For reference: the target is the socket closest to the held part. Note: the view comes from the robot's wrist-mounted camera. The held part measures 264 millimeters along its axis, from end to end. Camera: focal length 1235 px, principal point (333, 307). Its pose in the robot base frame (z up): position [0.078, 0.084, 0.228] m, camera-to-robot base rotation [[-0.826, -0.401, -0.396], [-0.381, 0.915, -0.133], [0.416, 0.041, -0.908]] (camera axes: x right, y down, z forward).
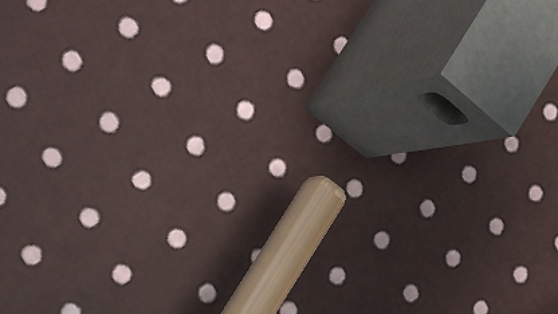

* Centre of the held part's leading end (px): (330, 183)
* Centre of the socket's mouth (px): (442, 108)
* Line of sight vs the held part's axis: 73.8 degrees
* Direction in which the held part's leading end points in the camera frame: [0.51, -0.84, 0.20]
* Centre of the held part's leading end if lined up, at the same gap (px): (375, 217)
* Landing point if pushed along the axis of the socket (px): (399, 74)
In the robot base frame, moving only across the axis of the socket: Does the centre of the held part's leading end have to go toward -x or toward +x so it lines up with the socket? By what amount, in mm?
9.2 mm -x
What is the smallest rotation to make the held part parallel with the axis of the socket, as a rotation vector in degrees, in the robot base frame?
[0, 0, 0]
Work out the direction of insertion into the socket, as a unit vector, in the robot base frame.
[-0.17, -0.99, 0.00]
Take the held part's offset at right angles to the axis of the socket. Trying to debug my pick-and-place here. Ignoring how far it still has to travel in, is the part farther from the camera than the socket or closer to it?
Closer
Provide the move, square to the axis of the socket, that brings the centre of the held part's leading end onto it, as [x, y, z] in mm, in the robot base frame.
[-9.2, 1.6, 0.8]
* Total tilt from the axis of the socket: 0.3 degrees
